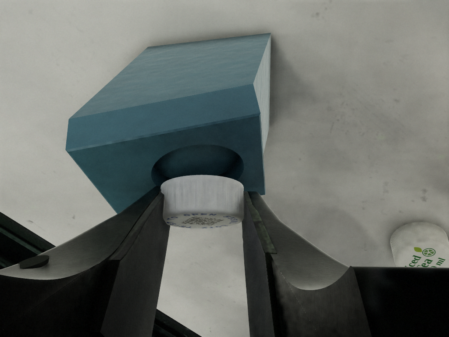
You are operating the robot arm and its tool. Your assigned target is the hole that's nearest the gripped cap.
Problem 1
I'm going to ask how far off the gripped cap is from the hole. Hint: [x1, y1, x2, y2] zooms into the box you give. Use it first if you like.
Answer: [110, 100, 270, 260]
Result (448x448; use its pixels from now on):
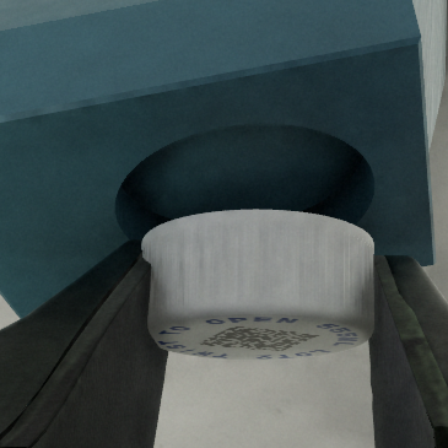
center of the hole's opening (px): (246, 203)
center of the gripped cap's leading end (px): (258, 245)
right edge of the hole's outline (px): (374, 187)
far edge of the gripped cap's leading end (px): (265, 275)
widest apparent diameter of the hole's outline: 261 px
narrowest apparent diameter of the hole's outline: 142 px
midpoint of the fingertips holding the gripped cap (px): (259, 242)
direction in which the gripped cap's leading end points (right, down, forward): [-0.01, -0.94, 0.34]
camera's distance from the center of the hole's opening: 14.6 cm
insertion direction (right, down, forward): [-0.14, -0.83, 0.55]
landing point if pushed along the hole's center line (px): (253, 203)
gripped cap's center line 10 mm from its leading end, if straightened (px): (267, 313)
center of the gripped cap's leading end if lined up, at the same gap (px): (251, 245)
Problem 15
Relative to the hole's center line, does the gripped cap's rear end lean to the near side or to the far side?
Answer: far side
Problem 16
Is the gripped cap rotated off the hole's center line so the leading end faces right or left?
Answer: right
